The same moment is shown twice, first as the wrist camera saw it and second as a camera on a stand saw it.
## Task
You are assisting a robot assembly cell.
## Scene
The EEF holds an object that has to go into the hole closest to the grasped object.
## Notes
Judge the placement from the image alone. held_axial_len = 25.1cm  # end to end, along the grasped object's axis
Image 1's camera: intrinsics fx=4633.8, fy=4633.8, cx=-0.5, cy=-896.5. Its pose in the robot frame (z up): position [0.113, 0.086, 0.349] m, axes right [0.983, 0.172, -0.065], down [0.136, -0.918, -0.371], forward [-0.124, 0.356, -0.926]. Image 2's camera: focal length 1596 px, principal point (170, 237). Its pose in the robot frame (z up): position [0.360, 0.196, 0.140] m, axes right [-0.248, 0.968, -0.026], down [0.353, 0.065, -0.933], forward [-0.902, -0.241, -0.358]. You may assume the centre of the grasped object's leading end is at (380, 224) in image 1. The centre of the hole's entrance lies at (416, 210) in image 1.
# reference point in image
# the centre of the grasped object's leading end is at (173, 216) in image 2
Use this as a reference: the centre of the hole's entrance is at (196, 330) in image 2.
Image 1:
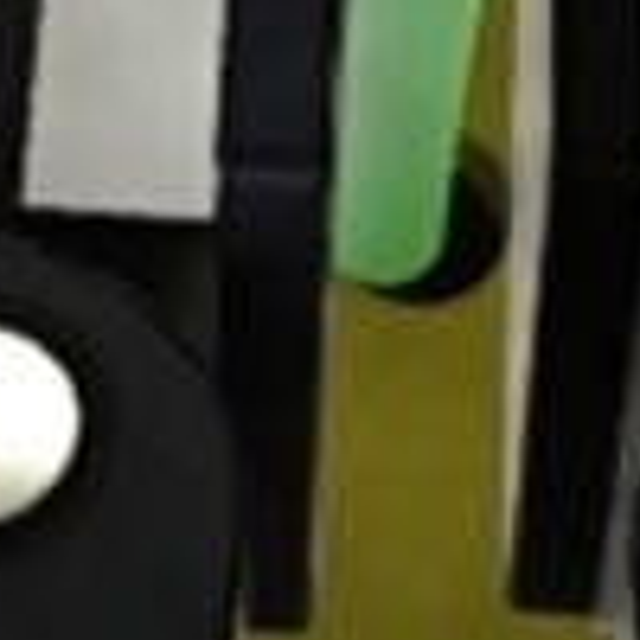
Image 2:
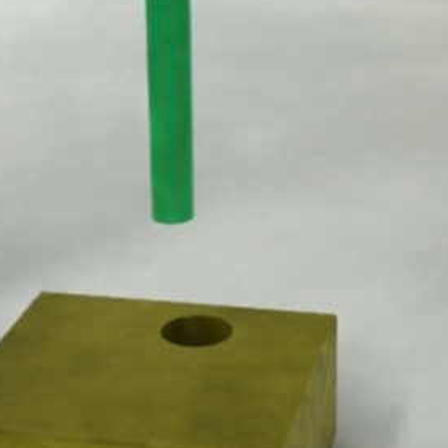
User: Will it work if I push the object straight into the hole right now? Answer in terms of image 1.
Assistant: Not yet. Shift the object 2.8 mm right and 3.9 mm up in the image. Then push it straight in.
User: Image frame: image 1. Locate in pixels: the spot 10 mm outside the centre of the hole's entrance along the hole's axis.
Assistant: (419, 188)
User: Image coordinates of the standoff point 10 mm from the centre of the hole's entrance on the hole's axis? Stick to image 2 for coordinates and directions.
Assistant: (195, 278)
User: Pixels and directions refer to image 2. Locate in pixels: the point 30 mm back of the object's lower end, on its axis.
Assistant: (168, 46)
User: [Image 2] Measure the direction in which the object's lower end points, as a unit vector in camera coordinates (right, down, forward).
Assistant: [0.03, 0.93, 0.37]
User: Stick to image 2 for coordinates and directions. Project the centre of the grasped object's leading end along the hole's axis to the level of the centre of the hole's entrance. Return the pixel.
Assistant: (175, 324)
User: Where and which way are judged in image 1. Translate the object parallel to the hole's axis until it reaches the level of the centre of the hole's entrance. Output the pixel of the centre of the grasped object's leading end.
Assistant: (377, 268)
